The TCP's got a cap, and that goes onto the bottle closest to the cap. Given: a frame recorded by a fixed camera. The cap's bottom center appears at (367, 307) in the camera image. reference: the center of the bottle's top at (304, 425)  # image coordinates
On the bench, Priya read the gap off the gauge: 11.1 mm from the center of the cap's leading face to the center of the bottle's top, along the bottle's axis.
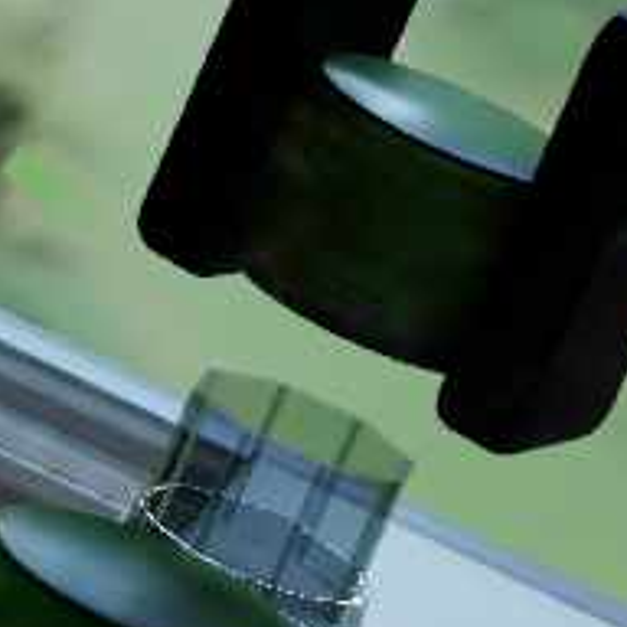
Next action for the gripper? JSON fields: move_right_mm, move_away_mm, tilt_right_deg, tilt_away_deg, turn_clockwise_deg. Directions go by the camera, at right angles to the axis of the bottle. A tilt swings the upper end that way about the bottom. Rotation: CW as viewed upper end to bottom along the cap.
{"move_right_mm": -0.9, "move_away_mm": -1.8, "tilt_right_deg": -1, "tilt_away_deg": 0, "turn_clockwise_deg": 0}
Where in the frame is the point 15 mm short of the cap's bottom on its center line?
(439, 147)
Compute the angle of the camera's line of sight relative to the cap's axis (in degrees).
75.2°
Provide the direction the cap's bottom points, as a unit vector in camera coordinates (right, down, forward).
[-0.39, 0.88, 0.27]
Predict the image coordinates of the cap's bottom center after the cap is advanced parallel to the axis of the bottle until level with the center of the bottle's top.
(316, 423)
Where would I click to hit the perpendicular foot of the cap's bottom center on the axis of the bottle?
(356, 308)
